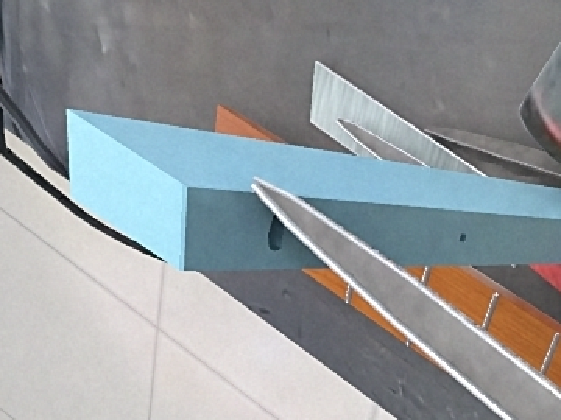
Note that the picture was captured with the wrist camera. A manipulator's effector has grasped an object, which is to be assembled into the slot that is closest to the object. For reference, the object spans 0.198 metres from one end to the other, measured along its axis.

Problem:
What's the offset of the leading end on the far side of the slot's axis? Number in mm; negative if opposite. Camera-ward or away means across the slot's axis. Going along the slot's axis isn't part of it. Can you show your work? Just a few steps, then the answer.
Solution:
Leading end at [255, 183], slot at [275, 231]
Gap along the axis ≈ 0.9 mm
Pushed straight in, it lands at [252, 181]
Its miss has a component of 47.6 px towards the camera
Scale that way ≈ 5.07 px/mm
Offset = 47.6 / 5.07 = 9.4 mm
Answer: -9.4
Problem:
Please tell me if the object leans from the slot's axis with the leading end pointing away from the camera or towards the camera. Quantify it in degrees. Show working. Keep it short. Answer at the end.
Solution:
Leading end at [255, 183]
50 mm back along its center line: [426, 322]
If it were straight, that would be at [466, 317]
The difference has a component of 27.2 px towards the camera
At about 3.77 px/mm, that's 27.2 / 3.77 = 7.2 mm
Its rear end leans asin(7.2 / 50) = 8° that way, so its leading end points away from the camera
Answer: away, 8 degrees
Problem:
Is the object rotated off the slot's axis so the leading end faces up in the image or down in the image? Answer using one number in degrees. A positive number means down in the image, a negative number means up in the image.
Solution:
-5
